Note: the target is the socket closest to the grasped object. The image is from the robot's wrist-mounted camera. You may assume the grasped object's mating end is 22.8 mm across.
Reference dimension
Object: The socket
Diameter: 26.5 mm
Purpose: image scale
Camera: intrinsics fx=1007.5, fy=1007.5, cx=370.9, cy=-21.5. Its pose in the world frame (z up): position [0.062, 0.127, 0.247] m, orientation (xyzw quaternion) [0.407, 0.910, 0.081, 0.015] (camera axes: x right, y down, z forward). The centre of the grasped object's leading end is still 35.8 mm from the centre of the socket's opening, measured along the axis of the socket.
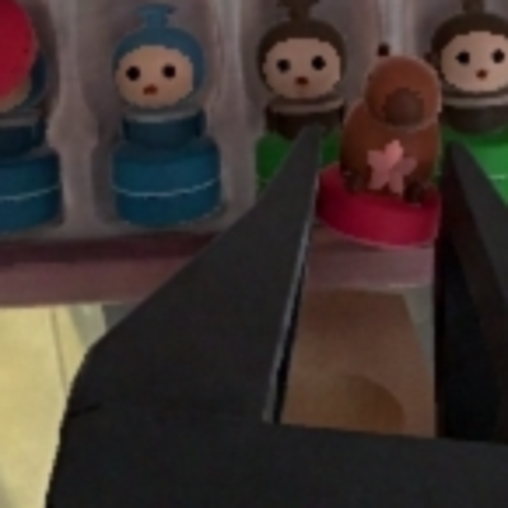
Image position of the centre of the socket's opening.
(331, 410)
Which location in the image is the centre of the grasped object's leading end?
(374, 218)
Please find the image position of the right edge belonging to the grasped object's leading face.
(438, 231)
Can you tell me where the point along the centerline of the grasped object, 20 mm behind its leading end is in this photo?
(396, 110)
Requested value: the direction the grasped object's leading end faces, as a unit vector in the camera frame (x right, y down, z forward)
[-0.19, 0.97, 0.17]
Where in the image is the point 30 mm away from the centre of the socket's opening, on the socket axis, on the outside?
(352, 252)
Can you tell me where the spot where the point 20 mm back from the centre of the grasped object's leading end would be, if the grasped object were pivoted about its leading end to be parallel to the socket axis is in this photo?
(388, 108)
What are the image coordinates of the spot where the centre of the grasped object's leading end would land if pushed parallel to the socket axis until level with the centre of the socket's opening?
(349, 405)
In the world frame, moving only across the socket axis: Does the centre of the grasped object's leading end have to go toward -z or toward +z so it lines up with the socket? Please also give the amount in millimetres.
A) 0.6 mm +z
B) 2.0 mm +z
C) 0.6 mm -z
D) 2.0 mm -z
B
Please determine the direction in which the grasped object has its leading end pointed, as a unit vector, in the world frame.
[0.86, 0.51, -0.02]
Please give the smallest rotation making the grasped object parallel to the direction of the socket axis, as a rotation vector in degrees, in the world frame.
[1, -1, 4]
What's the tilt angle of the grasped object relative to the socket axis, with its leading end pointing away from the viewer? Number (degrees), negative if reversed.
0.9
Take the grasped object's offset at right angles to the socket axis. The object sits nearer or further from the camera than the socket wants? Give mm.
Further, 2.3 mm.
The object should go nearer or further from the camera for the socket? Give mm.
Nearer, 2.3 mm.
